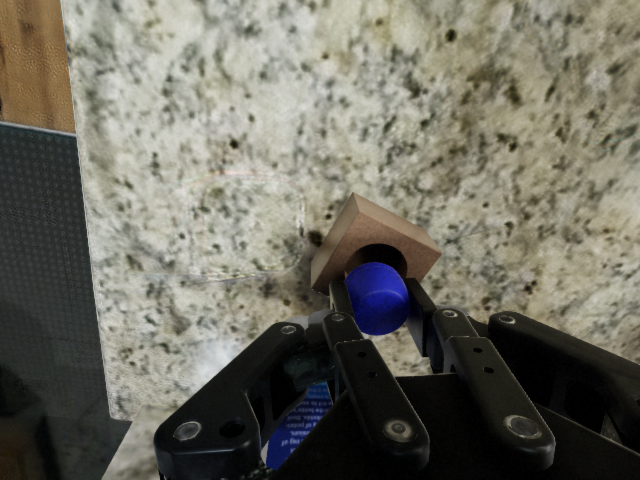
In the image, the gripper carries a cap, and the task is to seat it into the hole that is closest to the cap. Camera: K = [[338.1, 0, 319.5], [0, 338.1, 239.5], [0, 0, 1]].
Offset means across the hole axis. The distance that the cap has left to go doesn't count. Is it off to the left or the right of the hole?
left
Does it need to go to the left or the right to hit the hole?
right
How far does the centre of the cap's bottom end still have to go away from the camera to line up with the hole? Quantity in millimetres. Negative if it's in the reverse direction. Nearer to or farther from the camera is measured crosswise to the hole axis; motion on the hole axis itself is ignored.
-6
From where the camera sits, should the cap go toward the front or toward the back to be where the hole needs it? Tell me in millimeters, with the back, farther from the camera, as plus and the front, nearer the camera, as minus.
-6 mm
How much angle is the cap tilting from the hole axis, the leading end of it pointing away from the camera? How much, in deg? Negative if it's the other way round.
-1
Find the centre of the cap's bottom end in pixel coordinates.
x=371, y=286
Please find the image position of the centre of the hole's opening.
x=376, y=271
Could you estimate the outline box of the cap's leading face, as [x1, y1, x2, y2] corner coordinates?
[342, 260, 400, 309]
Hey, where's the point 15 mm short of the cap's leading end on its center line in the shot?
x=376, y=303
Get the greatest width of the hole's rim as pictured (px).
63 px
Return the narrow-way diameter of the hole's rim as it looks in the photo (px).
54 px
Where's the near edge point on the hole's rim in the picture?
x=368, y=244
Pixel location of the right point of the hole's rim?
x=406, y=262
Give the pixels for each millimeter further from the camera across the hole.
1.7
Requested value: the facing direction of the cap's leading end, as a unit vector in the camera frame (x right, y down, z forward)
[-0.02, -0.43, 0.90]
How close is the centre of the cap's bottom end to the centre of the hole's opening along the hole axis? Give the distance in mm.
3 mm
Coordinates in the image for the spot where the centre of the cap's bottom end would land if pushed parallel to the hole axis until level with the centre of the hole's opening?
x=370, y=283
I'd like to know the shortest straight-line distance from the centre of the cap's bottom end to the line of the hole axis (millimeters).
7 mm
